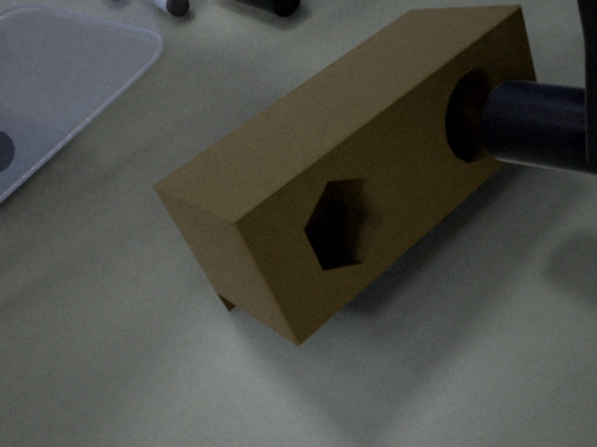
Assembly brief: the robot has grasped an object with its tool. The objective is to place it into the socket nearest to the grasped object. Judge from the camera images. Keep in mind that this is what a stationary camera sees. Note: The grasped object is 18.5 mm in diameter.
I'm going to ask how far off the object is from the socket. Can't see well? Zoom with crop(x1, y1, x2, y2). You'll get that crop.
crop(370, 0, 570, 200)
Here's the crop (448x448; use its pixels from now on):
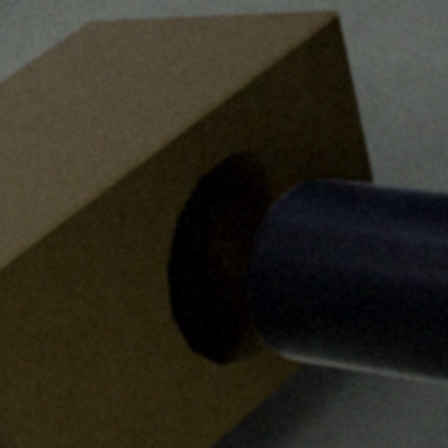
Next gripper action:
It's lined up and straight, so guide it straight in.
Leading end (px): (304, 269)
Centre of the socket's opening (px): (241, 259)
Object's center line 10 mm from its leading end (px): (389, 280)
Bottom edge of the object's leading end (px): (287, 358)
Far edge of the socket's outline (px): (308, 267)
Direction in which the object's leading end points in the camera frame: [-0.57, -0.24, 0.79]
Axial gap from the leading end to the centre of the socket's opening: 8.3 mm
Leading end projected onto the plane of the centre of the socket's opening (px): (239, 261)
